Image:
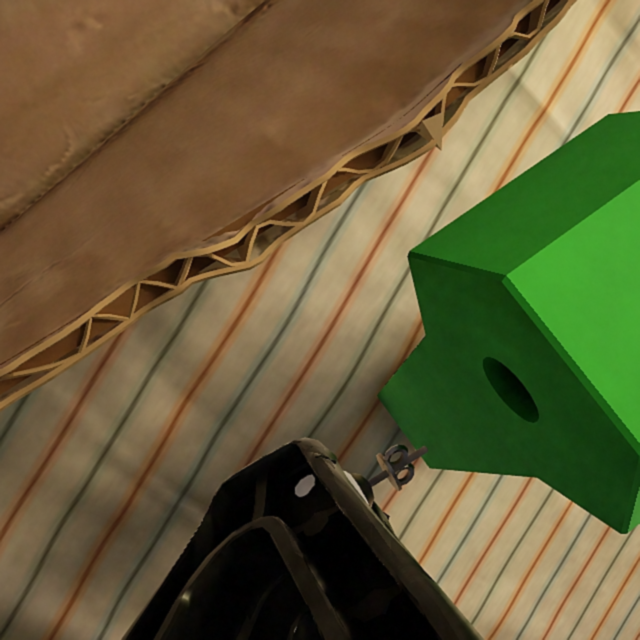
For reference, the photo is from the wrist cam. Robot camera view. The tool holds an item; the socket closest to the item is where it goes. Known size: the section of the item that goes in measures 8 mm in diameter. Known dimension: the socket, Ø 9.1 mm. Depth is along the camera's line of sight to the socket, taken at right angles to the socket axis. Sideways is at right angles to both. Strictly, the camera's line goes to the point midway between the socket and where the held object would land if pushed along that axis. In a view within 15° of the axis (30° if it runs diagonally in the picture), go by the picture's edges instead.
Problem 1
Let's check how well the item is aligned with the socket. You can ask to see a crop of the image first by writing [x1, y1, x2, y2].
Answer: [260, 280, 580, 600]
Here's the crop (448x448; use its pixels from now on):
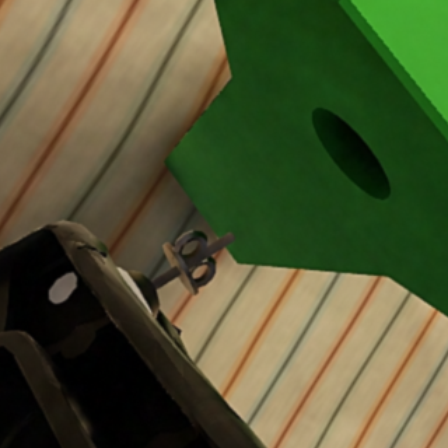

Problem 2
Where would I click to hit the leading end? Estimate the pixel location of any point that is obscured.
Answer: (234, 235)

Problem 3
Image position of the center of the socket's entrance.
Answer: (349, 153)

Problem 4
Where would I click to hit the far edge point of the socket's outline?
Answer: (335, 164)

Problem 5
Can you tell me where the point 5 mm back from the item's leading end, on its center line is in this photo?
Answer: (183, 266)

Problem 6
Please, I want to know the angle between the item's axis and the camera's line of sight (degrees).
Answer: 77.9°

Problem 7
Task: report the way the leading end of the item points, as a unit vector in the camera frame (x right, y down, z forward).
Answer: [0.86, -0.49, 0.17]

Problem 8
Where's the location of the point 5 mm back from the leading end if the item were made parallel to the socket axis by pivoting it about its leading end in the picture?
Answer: (186, 271)

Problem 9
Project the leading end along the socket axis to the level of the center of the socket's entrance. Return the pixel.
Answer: (335, 159)

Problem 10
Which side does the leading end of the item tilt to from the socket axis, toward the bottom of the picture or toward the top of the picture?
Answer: down

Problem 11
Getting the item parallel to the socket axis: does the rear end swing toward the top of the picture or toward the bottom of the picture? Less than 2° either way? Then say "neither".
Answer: down

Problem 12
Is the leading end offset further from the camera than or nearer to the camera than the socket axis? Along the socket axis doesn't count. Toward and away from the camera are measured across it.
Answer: further
